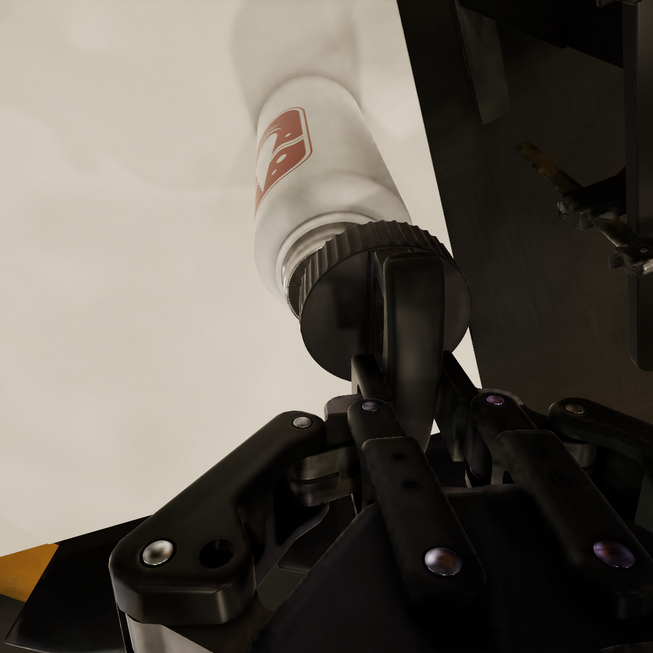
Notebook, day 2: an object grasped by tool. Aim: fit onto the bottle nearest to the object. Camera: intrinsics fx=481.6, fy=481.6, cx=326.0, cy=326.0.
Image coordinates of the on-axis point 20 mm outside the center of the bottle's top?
(347, 316)

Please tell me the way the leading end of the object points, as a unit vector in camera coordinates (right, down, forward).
[-0.07, -0.60, 0.79]

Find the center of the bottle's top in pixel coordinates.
(342, 291)

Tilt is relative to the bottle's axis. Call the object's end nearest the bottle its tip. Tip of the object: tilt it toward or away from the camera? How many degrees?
Toward, 4°

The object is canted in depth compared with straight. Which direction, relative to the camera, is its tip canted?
Away from the camera

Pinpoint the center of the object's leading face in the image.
(377, 292)

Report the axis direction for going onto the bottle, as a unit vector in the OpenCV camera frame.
[-0.09, -0.65, 0.75]

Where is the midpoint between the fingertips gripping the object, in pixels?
(400, 377)

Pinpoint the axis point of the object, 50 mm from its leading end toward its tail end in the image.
(400, 370)

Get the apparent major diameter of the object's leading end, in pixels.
158 px

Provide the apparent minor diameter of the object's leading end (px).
130 px

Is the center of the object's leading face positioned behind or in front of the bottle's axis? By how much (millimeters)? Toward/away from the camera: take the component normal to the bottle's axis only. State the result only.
In front, 15.9 mm

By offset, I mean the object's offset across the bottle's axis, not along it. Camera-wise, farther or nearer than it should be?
Nearer
